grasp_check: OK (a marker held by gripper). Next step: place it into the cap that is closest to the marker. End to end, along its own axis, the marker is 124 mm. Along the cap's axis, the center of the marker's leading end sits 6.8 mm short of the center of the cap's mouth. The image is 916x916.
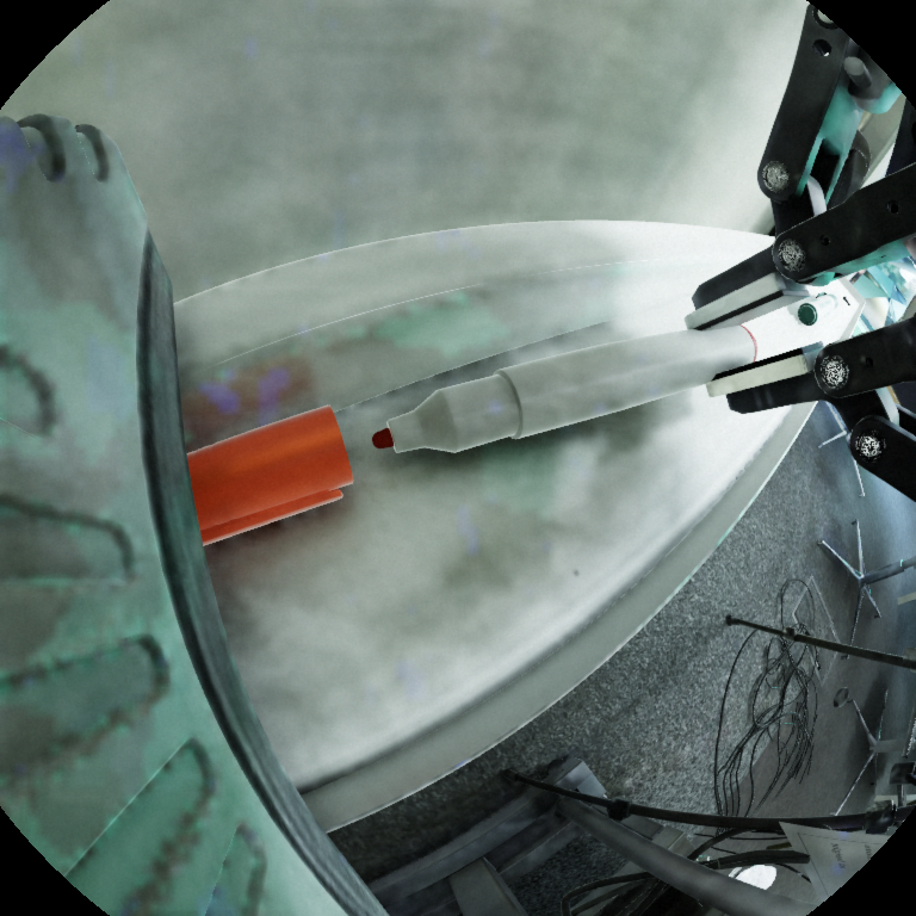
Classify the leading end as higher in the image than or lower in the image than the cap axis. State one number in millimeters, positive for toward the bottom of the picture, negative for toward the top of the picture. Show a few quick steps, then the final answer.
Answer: Leading end at (372, 442), cap at (340, 444)
Gap along the axis ≈ 6.8 mm
Pushed straight in, it lands at (341, 452)
Its miss has a component of 8.0 px toward the bottom of the picture
Scale that way ≈ 5.04 px/mm
Offset = 8.0 / 5.04 = 1.6 mm
=> +1.6
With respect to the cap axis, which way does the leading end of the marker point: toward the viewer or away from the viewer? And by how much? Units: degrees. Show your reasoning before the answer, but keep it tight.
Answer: Leading end at (372, 442)
50 mm back along its center line: (579, 385)
If it were straight, that would be at (563, 385)
The difference has a component of 17.1 px toward the viewer
At about 2.51 px/mm, that's 17.1 / 2.51 = 6.8 mm
Its rear end leans asin(6.8 / 50) = 8° that way, so its leading end points away from the viewer
=> 8° away
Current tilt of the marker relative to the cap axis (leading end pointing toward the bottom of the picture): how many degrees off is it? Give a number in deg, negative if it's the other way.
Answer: -1
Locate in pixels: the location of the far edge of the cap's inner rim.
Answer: (337, 445)
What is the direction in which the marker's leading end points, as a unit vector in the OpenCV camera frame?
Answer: [-0.93, 0.28, -0.22]
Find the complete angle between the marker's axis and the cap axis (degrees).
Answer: 8
